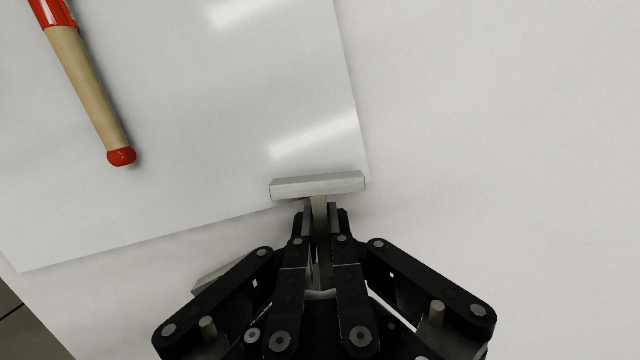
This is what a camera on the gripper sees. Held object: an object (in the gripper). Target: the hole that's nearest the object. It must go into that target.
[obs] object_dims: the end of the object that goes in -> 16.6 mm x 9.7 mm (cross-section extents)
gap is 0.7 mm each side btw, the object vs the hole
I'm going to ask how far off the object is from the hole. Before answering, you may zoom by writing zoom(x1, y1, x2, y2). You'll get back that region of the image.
zoom(270, 190, 390, 310)
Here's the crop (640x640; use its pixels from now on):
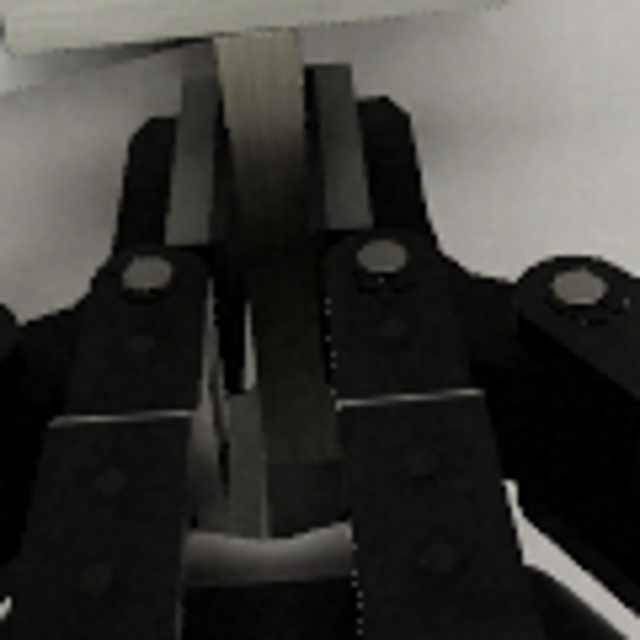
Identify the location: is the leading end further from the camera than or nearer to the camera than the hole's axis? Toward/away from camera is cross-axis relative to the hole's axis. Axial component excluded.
Further
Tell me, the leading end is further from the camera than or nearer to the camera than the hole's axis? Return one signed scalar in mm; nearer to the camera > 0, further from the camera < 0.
-4.1
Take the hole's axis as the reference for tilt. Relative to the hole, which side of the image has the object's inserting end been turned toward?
Right
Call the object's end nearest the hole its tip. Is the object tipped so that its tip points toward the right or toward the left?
Its tip points toward the right.
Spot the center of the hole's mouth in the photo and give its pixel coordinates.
[304, 491]
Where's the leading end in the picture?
[303, 425]
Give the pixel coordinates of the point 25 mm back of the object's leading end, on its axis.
[284, 261]
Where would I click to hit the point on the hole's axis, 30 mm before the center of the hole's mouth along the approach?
[297, 297]
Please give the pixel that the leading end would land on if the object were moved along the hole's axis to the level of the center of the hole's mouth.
[304, 470]
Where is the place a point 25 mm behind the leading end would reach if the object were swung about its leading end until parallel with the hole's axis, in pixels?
[297, 264]
